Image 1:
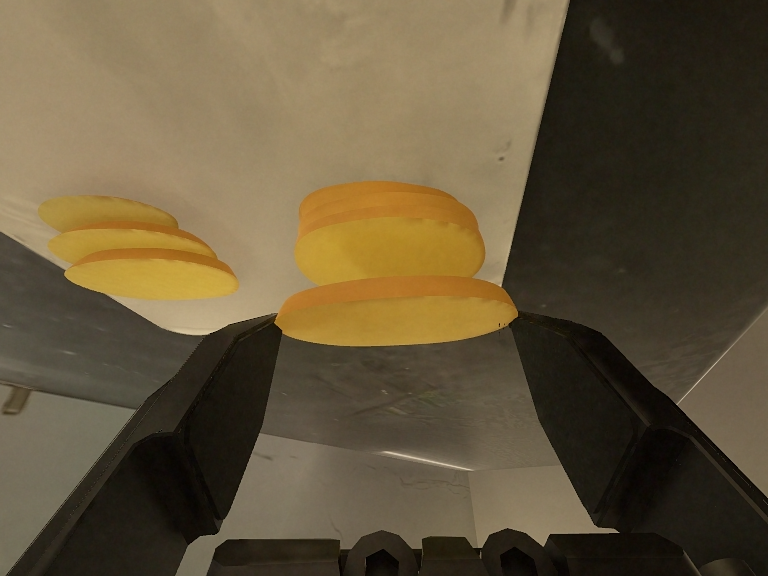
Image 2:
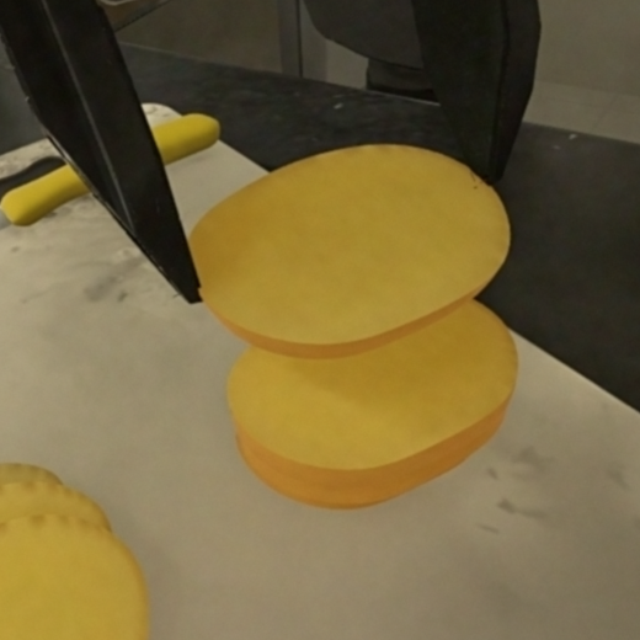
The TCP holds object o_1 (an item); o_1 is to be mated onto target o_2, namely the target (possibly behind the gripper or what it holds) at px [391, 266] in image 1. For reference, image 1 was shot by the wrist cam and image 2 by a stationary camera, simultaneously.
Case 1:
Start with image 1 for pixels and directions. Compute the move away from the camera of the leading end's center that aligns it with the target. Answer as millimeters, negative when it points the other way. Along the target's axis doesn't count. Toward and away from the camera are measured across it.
+13.4
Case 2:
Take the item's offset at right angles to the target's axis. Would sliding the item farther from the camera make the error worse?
No
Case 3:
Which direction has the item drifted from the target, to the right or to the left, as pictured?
It has drifted to the right.
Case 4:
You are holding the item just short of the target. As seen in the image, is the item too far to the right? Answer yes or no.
Yes
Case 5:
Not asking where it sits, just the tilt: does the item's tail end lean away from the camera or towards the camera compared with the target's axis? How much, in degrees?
away, 10°
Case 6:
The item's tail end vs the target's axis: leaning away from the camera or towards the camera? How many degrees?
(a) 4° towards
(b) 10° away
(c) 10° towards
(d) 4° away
b
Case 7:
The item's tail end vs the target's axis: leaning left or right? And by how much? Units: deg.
0°
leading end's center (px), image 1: (395, 308)
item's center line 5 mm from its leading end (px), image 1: (396, 324)
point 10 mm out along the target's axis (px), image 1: (392, 287)
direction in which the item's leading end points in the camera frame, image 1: [-0.04, -0.93, 0.38]
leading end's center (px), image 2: (347, 252)
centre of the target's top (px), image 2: (375, 368)
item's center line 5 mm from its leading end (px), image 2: (350, 235)
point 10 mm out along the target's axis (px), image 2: (377, 339)
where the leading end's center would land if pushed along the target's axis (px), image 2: (346, 334)
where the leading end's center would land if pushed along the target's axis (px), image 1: (391, 243)
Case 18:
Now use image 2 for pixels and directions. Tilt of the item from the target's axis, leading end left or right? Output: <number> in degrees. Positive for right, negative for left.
-6
